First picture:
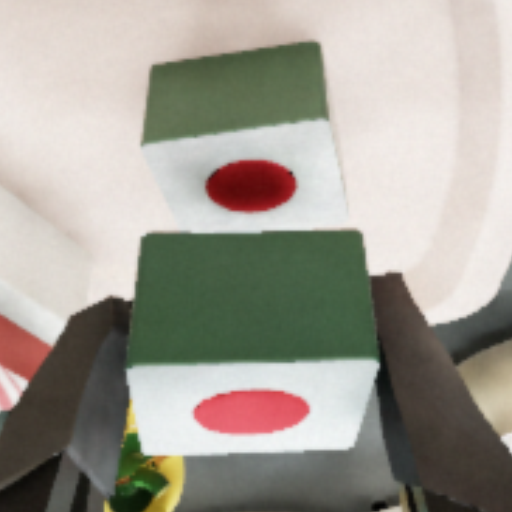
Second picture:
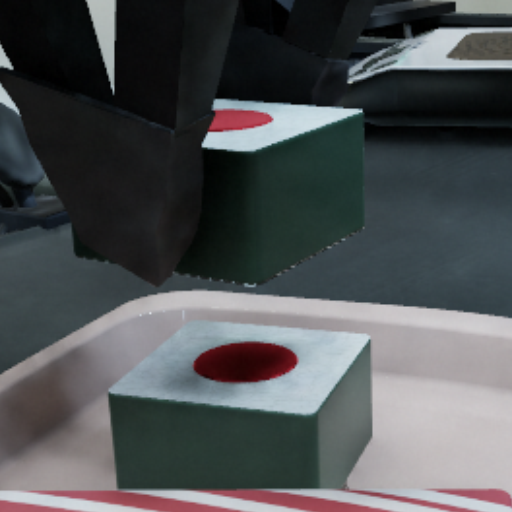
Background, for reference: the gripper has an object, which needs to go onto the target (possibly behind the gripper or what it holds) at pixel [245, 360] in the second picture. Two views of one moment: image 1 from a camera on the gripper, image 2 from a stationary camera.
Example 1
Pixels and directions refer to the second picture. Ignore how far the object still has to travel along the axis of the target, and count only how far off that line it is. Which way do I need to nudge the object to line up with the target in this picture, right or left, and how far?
Right, 3 mm
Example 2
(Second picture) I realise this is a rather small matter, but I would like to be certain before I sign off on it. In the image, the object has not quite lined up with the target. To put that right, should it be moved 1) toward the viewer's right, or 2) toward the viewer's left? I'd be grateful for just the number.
1
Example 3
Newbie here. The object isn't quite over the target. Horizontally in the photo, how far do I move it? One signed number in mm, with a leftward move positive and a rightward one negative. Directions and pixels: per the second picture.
-3 mm
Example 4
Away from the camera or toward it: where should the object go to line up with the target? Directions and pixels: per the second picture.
Toward it
